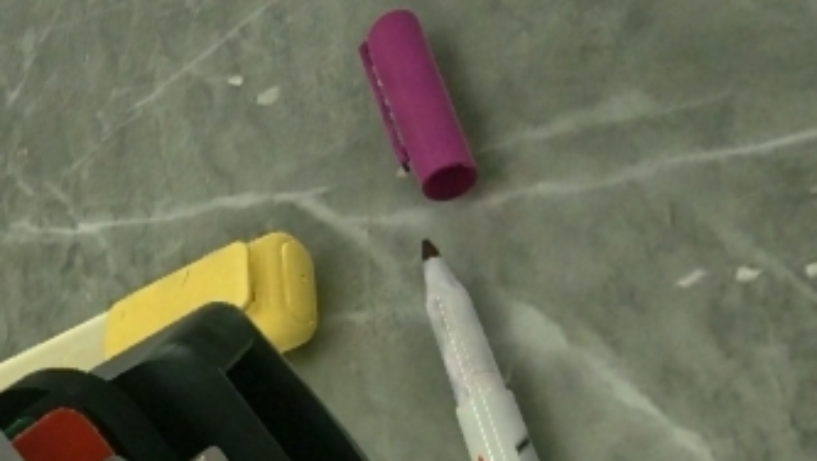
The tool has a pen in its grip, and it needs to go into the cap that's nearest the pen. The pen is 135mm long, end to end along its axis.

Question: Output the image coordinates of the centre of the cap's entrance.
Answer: (450, 182)
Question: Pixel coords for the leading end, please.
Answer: (425, 239)
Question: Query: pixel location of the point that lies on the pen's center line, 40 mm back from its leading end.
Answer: (493, 428)
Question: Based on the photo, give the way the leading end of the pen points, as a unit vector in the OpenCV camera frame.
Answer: [-0.28, -0.82, 0.50]
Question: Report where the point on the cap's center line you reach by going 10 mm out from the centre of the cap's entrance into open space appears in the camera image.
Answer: (466, 224)
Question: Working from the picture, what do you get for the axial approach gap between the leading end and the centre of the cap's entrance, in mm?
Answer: 8 mm
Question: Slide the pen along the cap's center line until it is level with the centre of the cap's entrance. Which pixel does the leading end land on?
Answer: (413, 206)
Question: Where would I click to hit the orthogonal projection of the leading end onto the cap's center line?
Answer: (463, 216)
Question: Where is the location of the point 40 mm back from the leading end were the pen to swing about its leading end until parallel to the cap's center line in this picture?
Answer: (491, 427)
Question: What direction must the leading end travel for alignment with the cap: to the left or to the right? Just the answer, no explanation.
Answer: right
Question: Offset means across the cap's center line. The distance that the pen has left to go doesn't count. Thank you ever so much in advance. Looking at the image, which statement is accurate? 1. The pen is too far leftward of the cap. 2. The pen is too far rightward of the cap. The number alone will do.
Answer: 1
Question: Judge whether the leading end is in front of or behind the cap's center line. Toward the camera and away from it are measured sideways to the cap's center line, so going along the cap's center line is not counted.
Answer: behind
